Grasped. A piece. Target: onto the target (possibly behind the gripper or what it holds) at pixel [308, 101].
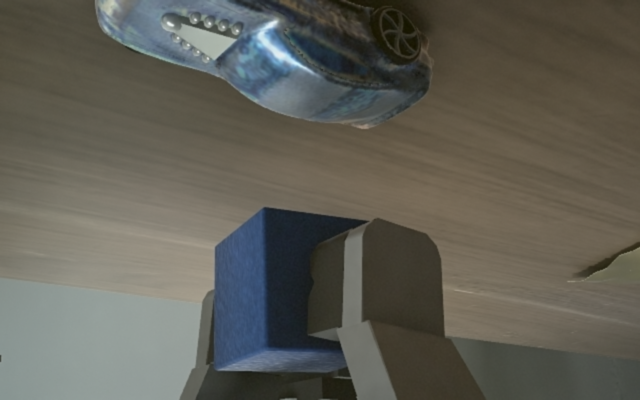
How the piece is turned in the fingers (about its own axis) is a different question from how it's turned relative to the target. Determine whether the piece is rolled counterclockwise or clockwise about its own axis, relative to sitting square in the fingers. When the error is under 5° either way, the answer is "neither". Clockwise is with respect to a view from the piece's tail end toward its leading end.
Counterclockwise
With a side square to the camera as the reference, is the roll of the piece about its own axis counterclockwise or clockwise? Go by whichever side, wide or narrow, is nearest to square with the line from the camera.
Clockwise
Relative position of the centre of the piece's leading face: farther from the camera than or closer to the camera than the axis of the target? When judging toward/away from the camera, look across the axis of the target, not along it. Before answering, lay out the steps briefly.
Leading end at (296, 234), target at (308, 101)
Gap along the axis ≈ 32.0 mm
Pushed straight on, it lands at (293, 91)
Its miss has a component of 10.6 px closer to the camera
Scale that way ≈ 2.33 px/mm
Offset = 10.6 / 2.33 = 4.5 mm
Final answer: Closer
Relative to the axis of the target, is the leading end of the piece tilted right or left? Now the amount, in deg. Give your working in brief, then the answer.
Leading end at (296, 234)
20 mm back along its center line: (299, 336)
If it were straight, that would be at (298, 336)
The difference has a component of 1.7 px right
At about 5.38 px/mm, that's 1.7 / 5.38 = 0.3 mm
Its tail end leans asin(0.3 / 20) = 1° that way, so its leading end points left
Final answer: 1° left
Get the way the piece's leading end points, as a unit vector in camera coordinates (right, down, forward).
[-0.05, -0.93, 0.35]
